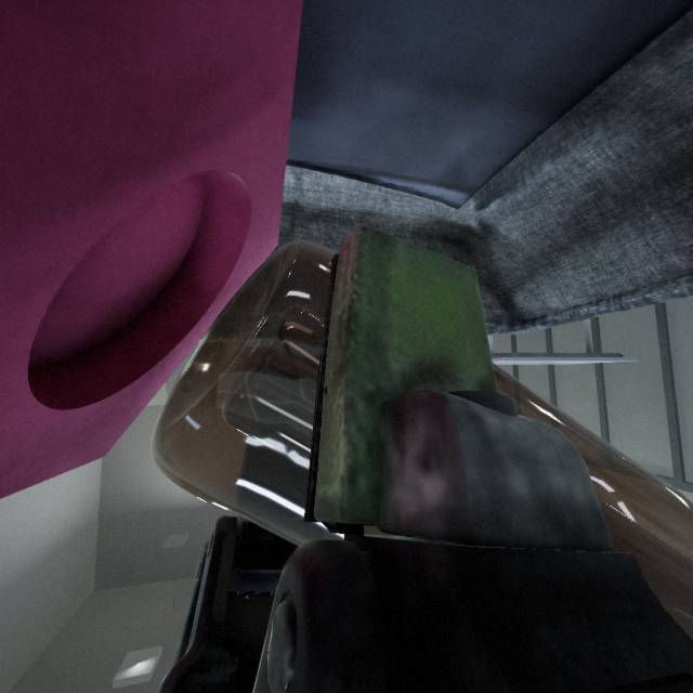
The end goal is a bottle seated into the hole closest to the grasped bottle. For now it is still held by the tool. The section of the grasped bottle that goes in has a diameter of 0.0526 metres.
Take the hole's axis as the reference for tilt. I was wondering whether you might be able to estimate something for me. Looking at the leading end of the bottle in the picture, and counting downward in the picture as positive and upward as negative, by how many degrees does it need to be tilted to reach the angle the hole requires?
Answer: -3°
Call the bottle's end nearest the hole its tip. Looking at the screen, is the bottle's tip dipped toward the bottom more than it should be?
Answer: Yes
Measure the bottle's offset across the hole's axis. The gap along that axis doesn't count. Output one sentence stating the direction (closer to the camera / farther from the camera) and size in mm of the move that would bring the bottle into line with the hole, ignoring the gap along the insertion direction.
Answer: Move it 3 mm farther from the camera.
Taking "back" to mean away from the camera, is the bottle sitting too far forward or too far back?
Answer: too far forward
